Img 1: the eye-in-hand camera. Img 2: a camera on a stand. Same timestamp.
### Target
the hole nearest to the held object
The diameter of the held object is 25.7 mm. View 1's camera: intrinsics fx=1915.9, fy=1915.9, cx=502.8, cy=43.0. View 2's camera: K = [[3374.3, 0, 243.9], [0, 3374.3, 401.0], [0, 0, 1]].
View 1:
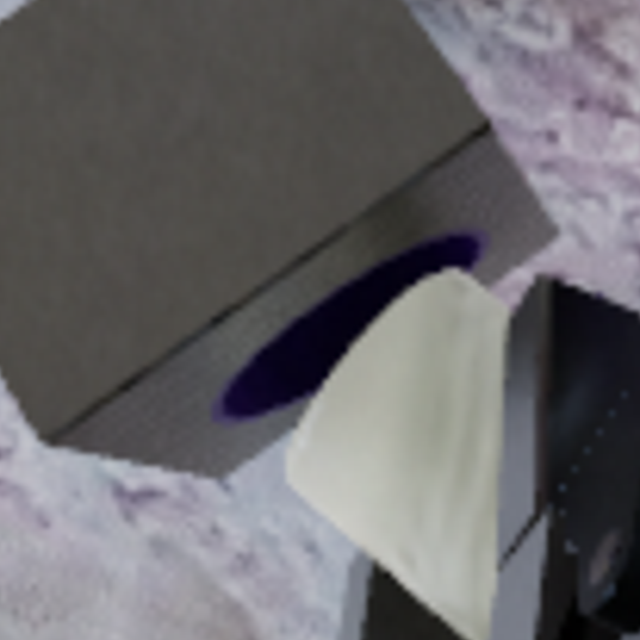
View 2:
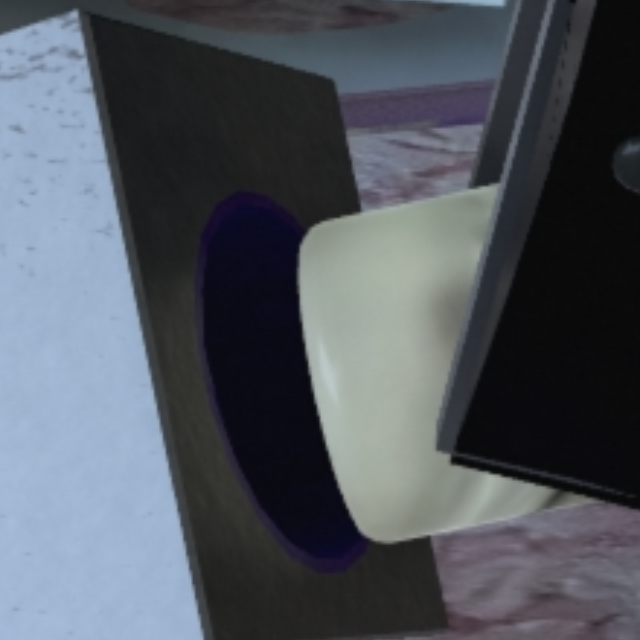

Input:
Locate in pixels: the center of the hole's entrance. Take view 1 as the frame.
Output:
(353, 327)

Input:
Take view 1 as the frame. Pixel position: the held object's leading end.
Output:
(368, 369)

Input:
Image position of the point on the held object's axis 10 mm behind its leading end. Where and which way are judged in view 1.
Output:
(448, 435)

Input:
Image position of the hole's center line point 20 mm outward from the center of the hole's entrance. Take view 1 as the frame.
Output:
(469, 503)

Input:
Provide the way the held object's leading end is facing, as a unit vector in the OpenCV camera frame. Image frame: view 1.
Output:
[-0.77, -0.58, 0.27]

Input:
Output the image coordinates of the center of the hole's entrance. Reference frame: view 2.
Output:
(292, 381)

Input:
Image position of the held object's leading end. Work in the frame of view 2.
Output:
(332, 387)

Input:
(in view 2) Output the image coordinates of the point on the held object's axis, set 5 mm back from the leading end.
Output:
(394, 374)

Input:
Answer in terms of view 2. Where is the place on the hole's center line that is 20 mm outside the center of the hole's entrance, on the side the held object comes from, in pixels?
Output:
(519, 320)

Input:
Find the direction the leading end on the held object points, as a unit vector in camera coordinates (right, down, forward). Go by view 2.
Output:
[-0.97, 0.20, 0.16]

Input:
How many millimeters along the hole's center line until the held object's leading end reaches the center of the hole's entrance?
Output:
3.8 mm

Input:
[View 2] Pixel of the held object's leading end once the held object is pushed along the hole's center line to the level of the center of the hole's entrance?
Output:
(289, 398)

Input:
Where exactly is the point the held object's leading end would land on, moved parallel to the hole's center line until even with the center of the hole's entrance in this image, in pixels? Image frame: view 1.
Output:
(347, 336)

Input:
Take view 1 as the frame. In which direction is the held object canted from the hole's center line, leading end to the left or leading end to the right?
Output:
Left

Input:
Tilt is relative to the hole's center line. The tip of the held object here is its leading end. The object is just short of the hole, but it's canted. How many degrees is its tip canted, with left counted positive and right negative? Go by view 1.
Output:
+16°

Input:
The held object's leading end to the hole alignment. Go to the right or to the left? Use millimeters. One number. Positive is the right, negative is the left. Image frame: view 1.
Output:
0.9

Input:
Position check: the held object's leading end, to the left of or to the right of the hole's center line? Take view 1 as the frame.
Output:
Left

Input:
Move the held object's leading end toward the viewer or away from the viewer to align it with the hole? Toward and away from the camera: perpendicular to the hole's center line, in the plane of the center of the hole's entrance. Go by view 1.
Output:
Toward

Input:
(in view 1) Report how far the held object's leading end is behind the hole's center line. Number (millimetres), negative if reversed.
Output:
1.6
